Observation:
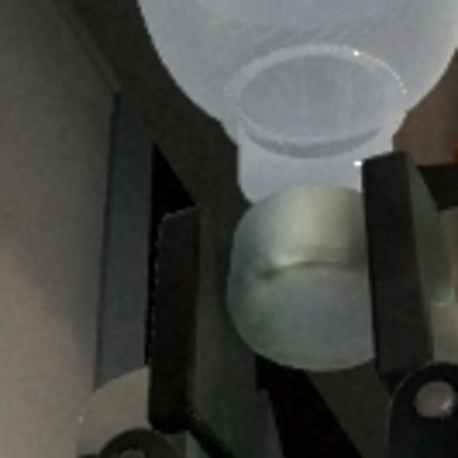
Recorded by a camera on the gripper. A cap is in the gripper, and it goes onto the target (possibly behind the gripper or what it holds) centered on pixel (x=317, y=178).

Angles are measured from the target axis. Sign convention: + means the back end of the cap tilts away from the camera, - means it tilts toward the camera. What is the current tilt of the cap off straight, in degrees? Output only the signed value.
-13

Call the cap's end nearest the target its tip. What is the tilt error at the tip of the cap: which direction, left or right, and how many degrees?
Right, 4°

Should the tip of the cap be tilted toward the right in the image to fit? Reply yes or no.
no

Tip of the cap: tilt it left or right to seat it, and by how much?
Left by 4°

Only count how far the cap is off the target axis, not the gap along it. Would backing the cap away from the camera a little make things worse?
Yes

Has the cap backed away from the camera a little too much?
Yes

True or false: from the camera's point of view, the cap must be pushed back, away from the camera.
False
